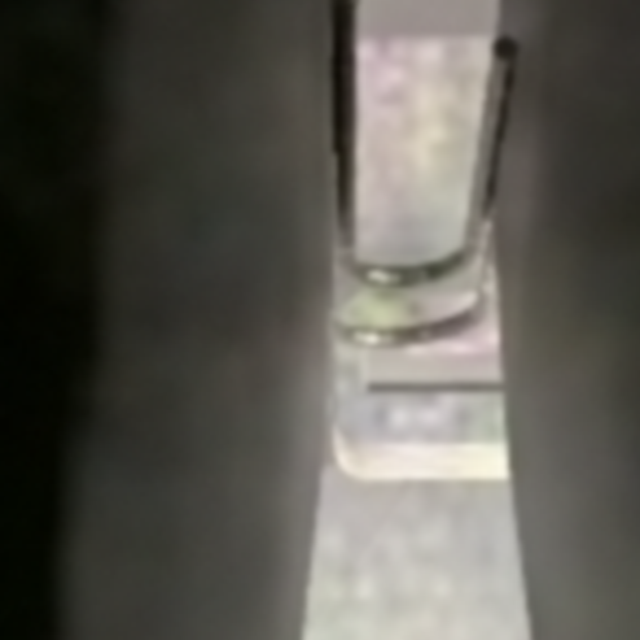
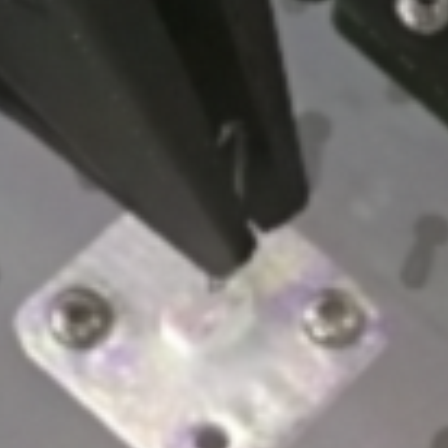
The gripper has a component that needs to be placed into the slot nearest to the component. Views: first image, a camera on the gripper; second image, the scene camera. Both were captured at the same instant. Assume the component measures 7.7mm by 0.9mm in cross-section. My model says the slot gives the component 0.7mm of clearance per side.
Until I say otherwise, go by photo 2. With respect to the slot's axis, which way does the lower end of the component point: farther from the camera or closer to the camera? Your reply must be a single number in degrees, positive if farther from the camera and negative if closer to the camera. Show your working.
If it were straight, the component would be seen about 27° from end-on
It's seen about 26° from end-on
Its rear end leans 27 - 26 = 1° closer to the camera, so its lower end points farther from the camera
Answer: 1

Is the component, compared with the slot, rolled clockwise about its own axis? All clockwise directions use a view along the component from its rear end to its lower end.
No

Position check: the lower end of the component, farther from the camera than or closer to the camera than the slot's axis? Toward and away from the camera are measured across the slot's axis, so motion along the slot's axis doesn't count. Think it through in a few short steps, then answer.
Photo 2: lower end at (226, 282), slot at (206, 301)
Photo 1: lower end at (403, 340), slot at (474, 365)
Let g be the gap along the axis, d the offset away from photo 2's camera, and s the offset to the right in photo 2
s ≈ 2.6 mm
In photo 2 it looks 2.6 mm out along the axis: 0.44 g + 0.9 d - 0.02 s = 2.6
In photo 1 it looks 0.6 mm out along the axis: 0.29 g - 0.75 d + 0.6 s = 0.6
Solving: g = 1.9 mm, d = 2.0 mm
Answer: Farther

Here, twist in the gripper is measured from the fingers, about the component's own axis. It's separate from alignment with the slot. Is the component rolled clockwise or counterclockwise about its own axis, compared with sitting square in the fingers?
Counterclockwise
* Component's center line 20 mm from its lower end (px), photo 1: (417, 156)
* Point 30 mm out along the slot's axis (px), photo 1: (517, 67)
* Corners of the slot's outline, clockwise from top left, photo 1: (365, 341), (582, 340), (584, 390), (363, 391)
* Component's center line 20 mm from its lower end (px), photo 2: (226, 203)
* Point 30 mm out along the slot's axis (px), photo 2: (205, 177)
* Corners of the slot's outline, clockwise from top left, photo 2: (175, 319), (225, 272), (237, 283), (188, 330)
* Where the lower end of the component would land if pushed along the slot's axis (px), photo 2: (225, 288)
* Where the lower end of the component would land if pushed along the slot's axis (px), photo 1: (403, 353)

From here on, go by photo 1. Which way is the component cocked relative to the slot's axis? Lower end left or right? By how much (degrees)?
1° left

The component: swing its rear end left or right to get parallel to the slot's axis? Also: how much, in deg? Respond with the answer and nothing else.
1° left
